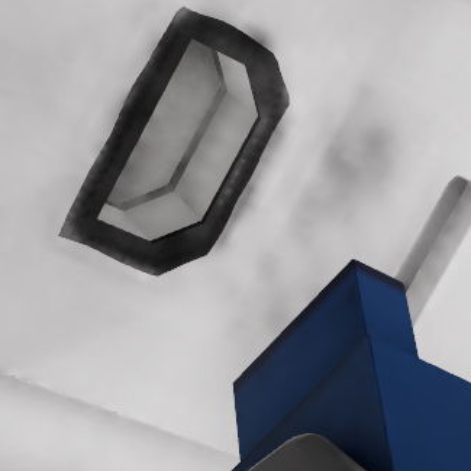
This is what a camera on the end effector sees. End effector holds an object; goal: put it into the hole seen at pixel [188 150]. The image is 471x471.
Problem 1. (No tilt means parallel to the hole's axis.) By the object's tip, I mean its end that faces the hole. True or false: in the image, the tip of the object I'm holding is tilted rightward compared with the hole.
True
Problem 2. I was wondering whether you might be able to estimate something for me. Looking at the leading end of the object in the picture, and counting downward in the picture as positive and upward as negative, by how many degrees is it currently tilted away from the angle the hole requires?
-19°
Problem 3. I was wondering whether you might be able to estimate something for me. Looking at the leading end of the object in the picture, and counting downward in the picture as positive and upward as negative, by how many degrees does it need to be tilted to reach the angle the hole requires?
+19°
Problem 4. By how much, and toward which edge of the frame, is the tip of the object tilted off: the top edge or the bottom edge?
19° toward the top edge
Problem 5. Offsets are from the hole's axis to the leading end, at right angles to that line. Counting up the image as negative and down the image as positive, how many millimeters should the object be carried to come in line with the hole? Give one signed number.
-10 mm
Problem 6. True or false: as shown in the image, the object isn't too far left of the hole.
True
